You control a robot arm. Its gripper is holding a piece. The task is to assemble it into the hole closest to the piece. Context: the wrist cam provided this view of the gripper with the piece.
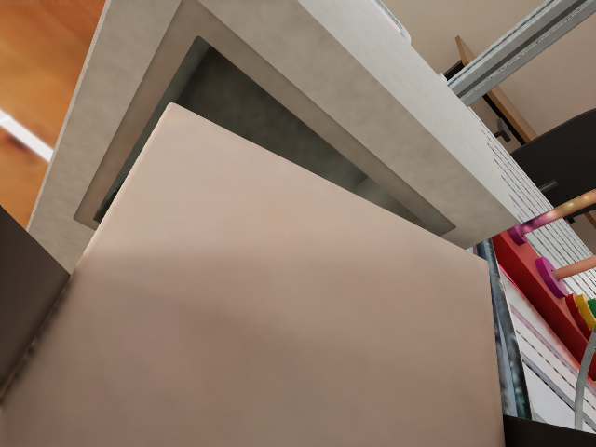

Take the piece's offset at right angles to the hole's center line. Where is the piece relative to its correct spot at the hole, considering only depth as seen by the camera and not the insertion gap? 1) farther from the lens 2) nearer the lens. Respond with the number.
2

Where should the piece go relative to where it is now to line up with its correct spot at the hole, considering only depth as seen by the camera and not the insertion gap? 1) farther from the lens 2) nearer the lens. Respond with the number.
1

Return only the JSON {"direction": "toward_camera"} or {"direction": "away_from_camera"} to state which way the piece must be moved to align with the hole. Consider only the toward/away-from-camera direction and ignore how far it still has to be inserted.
{"direction": "away_from_camera"}

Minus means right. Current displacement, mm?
-8.9 mm

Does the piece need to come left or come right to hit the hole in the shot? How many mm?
Left, 8.9 mm

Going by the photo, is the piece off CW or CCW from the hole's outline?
It's off 10° CCW.

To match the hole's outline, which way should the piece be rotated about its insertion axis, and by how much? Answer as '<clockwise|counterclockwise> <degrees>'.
clockwise 10

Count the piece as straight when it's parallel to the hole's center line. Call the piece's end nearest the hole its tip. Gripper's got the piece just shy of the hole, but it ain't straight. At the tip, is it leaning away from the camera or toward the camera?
Toward

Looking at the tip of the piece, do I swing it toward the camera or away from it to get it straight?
Away

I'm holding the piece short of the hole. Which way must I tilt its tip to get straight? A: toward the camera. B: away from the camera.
B
